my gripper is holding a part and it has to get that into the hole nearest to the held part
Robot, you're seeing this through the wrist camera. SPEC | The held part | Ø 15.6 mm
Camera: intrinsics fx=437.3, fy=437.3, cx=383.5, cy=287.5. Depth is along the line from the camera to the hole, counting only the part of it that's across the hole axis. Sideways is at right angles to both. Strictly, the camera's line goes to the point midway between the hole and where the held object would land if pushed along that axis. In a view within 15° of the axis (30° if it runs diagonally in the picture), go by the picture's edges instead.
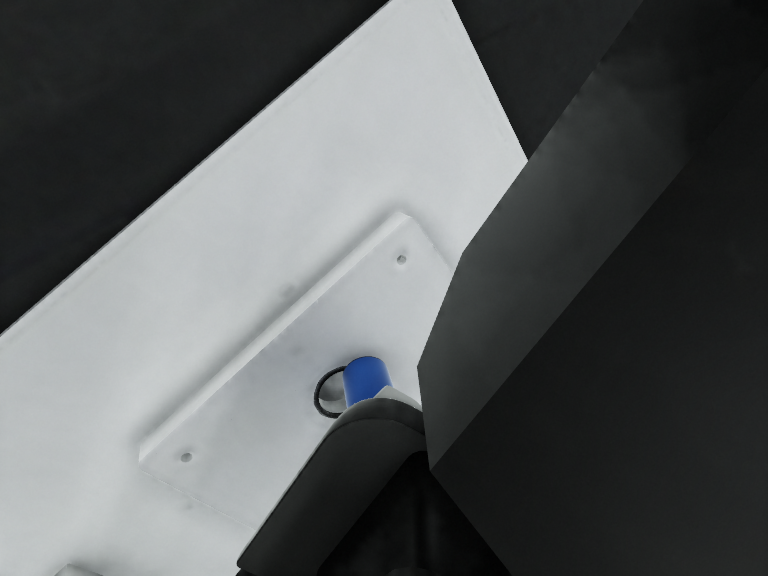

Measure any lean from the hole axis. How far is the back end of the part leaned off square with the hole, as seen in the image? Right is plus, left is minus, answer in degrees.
-13°
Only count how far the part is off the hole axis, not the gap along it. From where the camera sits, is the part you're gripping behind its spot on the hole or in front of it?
In front
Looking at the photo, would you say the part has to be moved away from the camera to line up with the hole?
Yes
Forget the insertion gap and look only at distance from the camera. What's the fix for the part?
Move it away from the camera.
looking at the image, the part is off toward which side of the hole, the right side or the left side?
the right side
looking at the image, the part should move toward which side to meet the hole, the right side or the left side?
the left side
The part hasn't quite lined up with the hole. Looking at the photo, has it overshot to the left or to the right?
It has overshot to the right.
